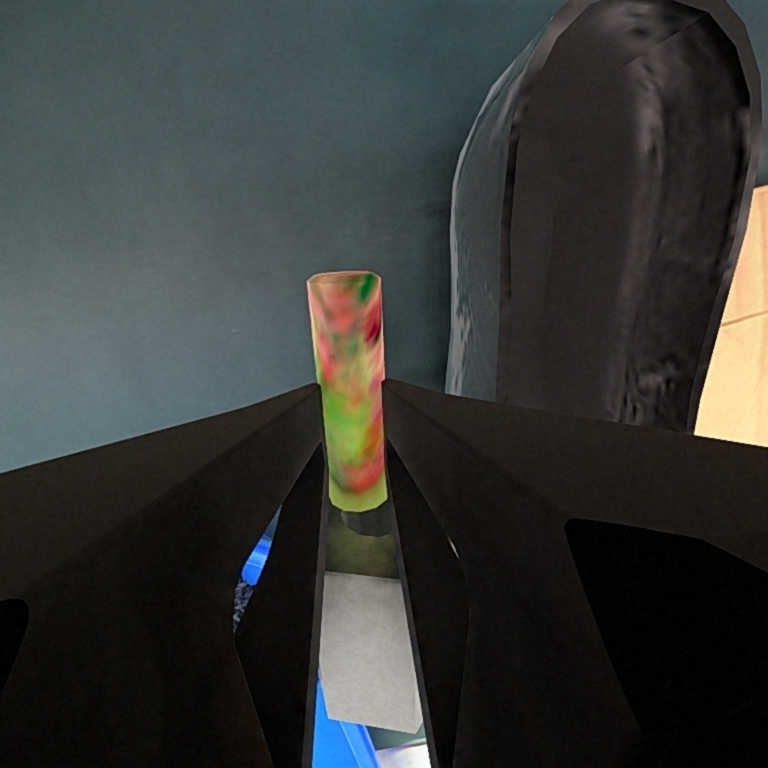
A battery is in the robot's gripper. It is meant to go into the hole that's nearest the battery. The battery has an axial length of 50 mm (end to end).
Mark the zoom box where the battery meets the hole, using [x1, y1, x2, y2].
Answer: [210, 180, 570, 540]
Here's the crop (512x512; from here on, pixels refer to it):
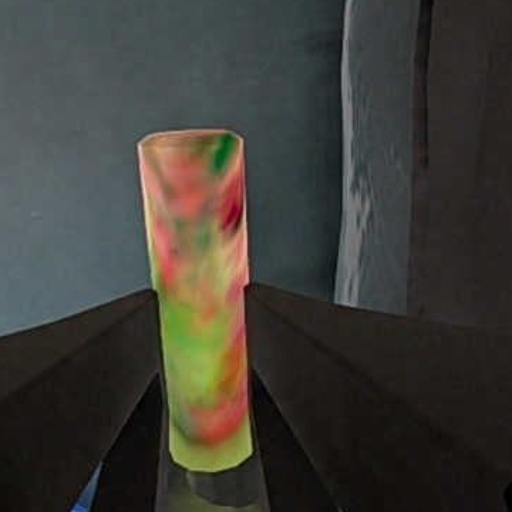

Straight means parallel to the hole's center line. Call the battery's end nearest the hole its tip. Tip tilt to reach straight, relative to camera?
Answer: 3° away from the camera.

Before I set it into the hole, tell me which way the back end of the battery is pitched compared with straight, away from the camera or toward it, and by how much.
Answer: Away from the camera by 3°

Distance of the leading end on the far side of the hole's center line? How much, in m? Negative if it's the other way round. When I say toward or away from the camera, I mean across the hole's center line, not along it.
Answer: 0.0016

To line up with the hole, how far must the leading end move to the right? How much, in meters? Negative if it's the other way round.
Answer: 0.0037
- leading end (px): (212, 449)
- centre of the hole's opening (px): (236, 470)
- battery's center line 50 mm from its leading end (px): (189, 133)
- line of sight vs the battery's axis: 54°
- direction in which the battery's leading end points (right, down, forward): [0.04, 0.94, 0.35]
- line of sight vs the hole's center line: 49°
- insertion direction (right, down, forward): [0.03, 0.92, 0.40]
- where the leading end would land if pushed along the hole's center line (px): (213, 465)
